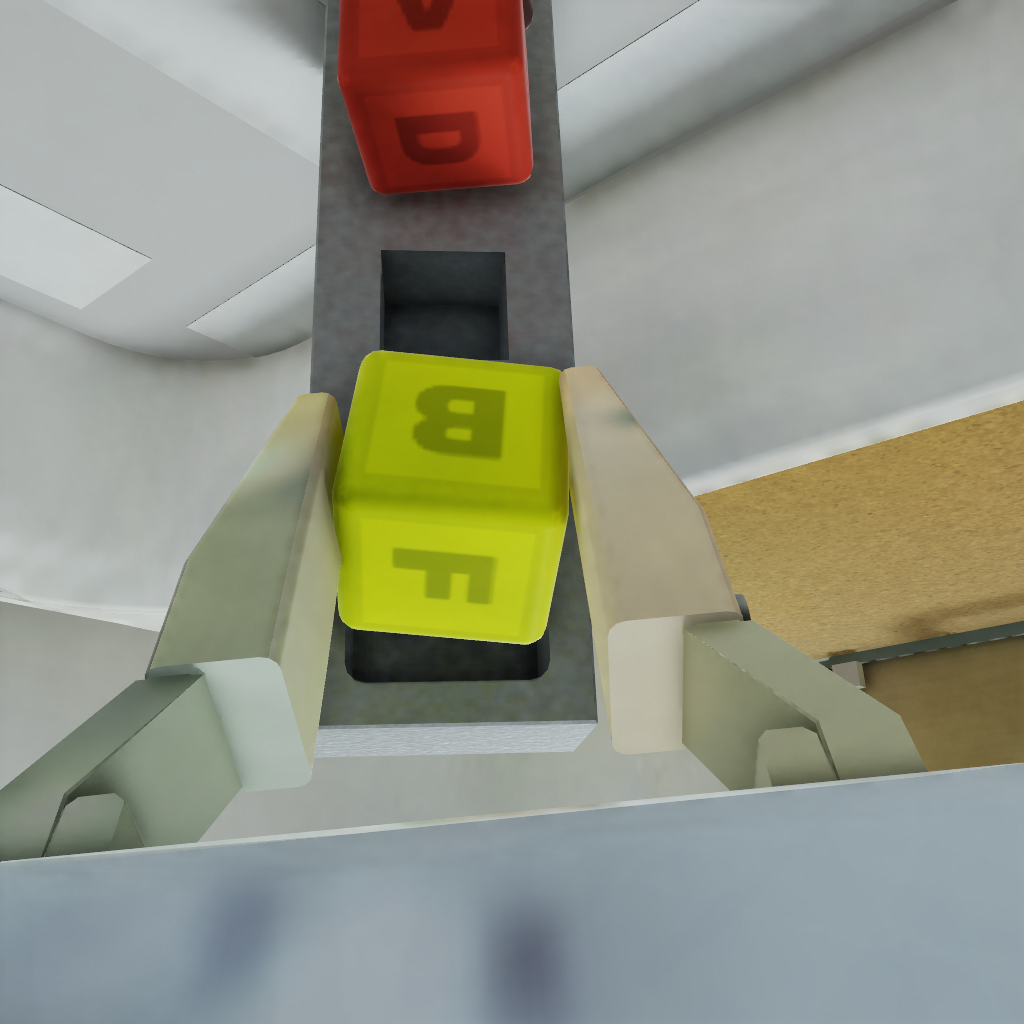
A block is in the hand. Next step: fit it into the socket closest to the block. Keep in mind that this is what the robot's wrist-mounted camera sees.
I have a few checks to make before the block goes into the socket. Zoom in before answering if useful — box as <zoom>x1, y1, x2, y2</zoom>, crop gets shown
<zoom>220, 350, 690, 820</zoom>
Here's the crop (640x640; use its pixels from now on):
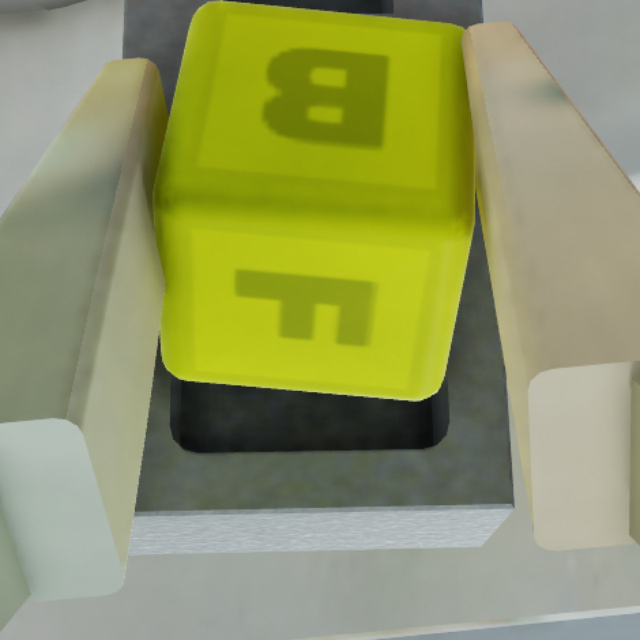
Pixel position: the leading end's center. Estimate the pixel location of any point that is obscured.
(311, 292)
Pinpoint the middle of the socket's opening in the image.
(309, 316)
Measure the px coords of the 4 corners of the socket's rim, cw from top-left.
(175, 191), (438, 191), (451, 448), (168, 453)
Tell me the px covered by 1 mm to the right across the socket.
7.4
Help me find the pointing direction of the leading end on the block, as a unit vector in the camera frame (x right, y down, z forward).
[-0.09, 0.67, 0.74]
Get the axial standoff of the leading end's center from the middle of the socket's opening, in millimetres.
10.6 mm
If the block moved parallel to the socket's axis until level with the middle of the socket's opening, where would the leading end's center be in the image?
(309, 317)
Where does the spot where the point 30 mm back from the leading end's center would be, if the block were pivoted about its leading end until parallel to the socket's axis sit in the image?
(317, 205)
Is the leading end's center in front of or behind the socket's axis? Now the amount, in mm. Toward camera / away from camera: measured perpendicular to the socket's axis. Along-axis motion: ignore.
in front, 0.1 mm
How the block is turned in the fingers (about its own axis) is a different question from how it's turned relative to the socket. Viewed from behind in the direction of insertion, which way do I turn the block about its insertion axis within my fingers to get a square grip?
Anticlockwise
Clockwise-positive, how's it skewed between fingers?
+6°
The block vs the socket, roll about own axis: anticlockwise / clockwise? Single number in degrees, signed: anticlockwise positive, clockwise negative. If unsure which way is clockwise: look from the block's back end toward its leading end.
-6
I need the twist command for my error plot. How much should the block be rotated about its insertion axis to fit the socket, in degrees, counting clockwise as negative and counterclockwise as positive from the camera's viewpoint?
6°
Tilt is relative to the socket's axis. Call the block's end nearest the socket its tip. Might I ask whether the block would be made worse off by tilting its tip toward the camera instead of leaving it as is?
Yes
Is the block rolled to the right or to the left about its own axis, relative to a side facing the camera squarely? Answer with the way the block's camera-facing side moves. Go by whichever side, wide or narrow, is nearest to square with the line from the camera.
left
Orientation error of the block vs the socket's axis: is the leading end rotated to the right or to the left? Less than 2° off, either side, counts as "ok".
ok
